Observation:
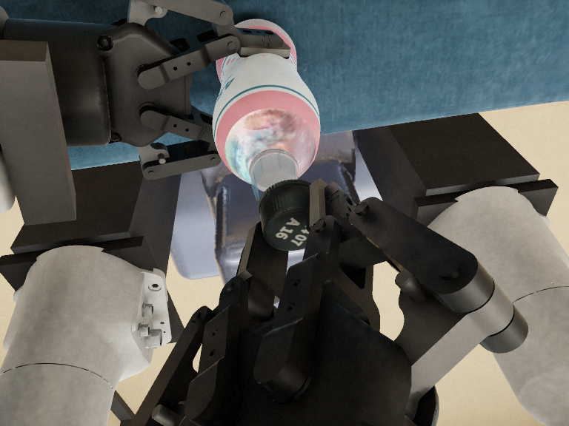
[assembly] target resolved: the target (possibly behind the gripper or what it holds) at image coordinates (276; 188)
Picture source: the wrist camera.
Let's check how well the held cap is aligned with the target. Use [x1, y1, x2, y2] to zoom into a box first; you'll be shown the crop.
[210, 140, 320, 250]
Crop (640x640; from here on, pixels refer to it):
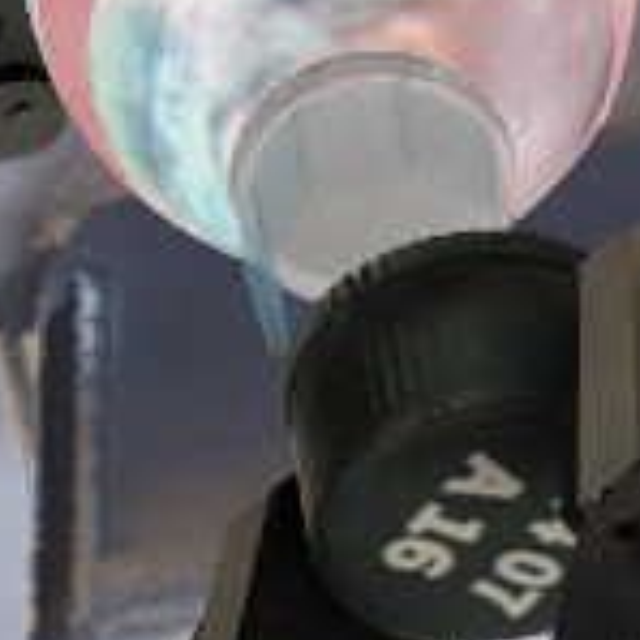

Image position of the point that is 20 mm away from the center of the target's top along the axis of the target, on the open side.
(411, 429)

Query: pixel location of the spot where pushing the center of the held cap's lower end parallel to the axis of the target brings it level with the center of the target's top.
(446, 270)

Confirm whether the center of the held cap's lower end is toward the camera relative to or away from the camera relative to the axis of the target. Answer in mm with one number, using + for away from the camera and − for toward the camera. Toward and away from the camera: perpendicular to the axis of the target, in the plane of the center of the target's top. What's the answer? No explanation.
-0.4

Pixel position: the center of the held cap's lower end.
(465, 367)

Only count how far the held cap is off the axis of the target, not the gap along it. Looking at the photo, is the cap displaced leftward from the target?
No

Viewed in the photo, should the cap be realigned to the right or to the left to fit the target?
Left

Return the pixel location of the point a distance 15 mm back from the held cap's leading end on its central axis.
(494, 499)

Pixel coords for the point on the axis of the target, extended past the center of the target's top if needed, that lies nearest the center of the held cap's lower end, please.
(404, 381)

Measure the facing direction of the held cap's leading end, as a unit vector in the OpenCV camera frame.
[-0.15, -0.72, 0.68]

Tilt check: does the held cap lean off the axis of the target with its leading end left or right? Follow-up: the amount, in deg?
left, 2°

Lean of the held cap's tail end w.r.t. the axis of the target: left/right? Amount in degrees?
right, 2°

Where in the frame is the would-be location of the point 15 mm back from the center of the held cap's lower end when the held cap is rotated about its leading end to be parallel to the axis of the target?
(487, 485)

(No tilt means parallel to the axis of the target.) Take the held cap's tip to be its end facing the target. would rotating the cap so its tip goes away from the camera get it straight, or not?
yes
